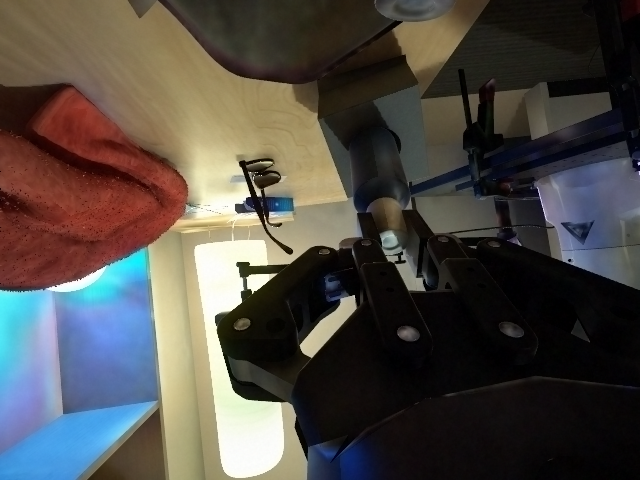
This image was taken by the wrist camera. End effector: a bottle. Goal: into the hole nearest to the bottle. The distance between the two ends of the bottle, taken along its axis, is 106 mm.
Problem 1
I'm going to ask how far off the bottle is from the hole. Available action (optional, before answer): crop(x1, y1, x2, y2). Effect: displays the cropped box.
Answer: crop(250, 60, 490, 300)
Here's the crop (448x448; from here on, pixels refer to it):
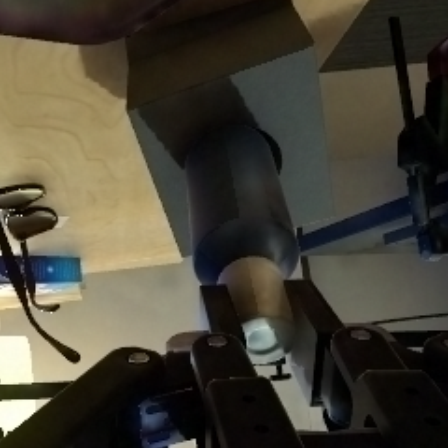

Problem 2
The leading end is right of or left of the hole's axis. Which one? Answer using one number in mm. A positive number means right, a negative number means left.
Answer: -2.9

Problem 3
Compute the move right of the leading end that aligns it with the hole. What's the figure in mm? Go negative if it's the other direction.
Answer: +2.9

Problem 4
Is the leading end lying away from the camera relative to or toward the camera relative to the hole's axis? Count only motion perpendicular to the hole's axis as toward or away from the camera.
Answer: Toward

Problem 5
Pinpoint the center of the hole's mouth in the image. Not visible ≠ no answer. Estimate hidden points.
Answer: (235, 168)

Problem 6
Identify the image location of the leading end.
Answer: (227, 162)

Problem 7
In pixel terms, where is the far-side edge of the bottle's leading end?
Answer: (234, 197)

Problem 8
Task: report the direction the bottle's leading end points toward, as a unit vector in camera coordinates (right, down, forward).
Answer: [0.01, -0.71, 0.70]

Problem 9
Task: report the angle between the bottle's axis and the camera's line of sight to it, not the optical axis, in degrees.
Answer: 29

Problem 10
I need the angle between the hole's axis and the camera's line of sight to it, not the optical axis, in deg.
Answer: 31

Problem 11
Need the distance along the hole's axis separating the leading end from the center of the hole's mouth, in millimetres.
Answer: 3.0

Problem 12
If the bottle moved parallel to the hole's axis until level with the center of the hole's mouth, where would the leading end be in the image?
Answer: (226, 158)
